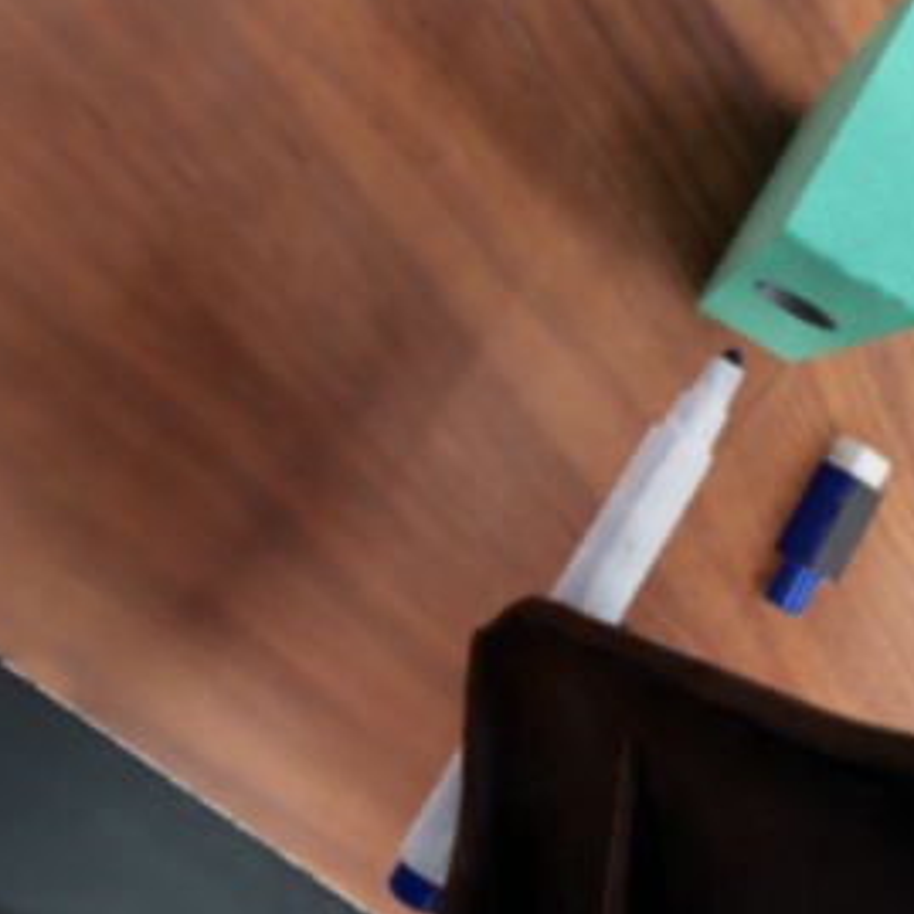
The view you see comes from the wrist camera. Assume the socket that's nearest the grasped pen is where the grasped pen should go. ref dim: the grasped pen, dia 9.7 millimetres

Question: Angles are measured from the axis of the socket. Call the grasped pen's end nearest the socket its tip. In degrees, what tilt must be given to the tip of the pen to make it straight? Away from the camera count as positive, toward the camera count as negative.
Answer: -4°
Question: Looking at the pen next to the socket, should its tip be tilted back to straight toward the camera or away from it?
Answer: Its tip should be tilted back toward the camera.
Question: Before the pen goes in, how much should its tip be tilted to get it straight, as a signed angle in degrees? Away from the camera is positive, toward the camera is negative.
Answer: -4°
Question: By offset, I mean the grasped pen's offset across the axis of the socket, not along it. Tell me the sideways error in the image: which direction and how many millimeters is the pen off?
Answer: Left, 4.4 mm
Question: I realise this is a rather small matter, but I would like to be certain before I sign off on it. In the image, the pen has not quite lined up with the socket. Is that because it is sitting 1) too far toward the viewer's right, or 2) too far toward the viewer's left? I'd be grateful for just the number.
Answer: 2
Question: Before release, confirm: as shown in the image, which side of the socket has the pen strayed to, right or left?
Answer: Left
